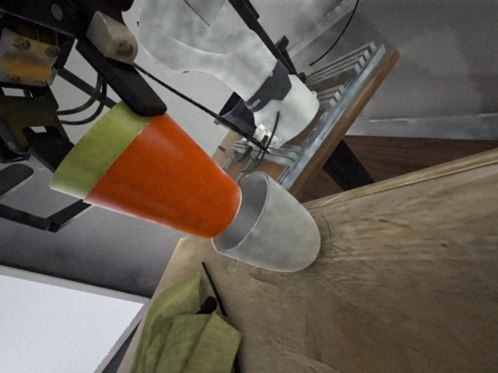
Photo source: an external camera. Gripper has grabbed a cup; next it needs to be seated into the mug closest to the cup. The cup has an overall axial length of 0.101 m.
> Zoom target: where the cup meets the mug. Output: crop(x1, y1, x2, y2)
crop(60, 60, 300, 300)
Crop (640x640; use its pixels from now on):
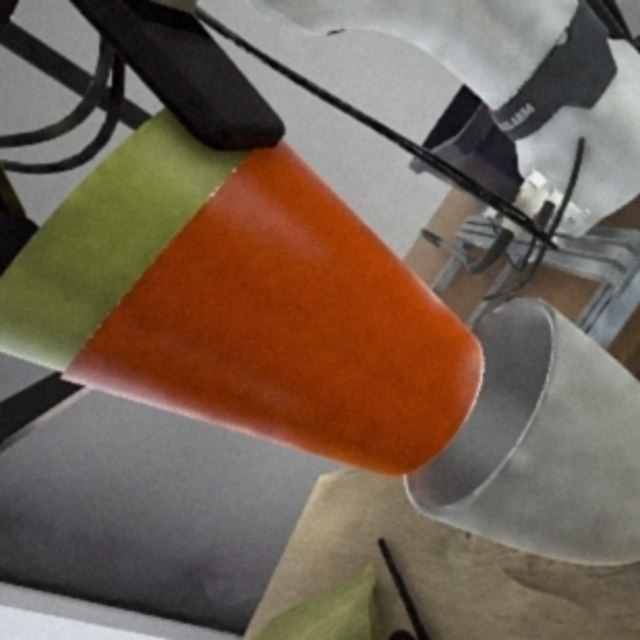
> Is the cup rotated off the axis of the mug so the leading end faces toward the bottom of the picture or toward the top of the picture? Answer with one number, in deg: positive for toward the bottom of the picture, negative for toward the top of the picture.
3
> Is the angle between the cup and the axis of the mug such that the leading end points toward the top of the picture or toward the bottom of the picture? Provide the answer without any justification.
down
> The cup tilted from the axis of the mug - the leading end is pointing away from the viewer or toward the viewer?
away
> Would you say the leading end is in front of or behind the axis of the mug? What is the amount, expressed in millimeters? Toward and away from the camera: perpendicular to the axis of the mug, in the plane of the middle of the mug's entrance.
in front, 2.2 mm
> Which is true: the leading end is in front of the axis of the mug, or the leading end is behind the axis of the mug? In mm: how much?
in front, 2.2 mm
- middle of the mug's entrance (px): [472, 394]
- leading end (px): [426, 399]
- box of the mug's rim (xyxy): [407, 302, 551, 506]
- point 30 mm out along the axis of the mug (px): [408, 357]
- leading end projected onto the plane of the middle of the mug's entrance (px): [461, 418]
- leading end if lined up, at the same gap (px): [438, 375]
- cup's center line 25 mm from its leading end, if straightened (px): [366, 366]
